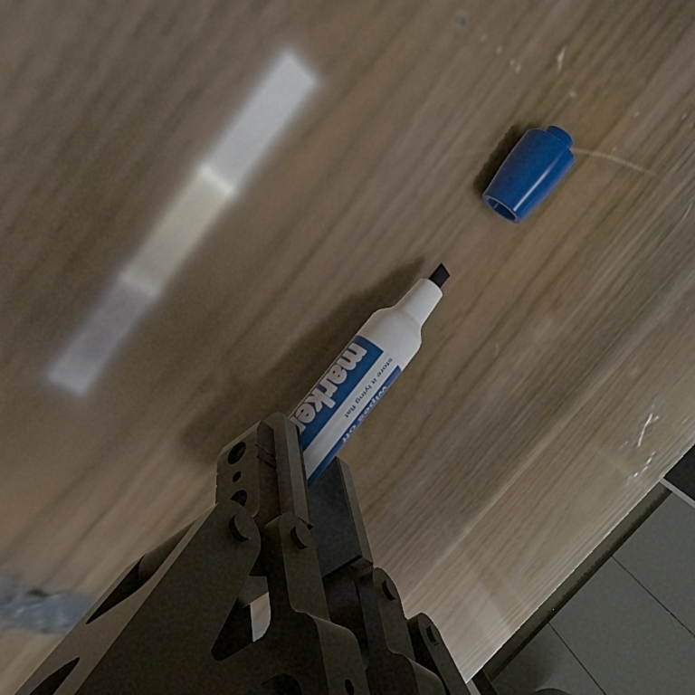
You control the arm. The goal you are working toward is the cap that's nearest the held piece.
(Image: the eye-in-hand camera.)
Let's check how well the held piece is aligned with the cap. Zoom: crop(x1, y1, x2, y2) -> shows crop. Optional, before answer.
crop(350, 130, 570, 350)
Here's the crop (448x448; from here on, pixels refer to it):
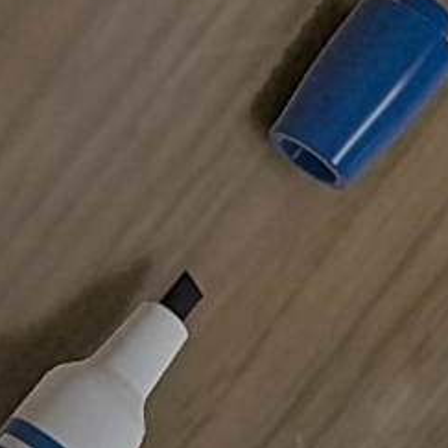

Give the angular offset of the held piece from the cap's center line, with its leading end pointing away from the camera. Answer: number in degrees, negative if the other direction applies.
16.5

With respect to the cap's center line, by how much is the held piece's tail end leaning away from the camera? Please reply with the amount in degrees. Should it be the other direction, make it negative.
-16.5

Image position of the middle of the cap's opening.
(307, 161)

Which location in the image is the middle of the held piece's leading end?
(194, 274)

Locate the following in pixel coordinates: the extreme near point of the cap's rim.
(313, 154)

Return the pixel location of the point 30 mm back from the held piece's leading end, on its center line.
(77, 420)

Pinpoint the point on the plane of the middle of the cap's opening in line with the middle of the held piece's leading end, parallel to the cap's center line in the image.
(295, 145)

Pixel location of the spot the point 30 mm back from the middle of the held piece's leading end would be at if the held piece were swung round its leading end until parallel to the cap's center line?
(75, 423)

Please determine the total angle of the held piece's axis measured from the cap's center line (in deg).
16.5 deg
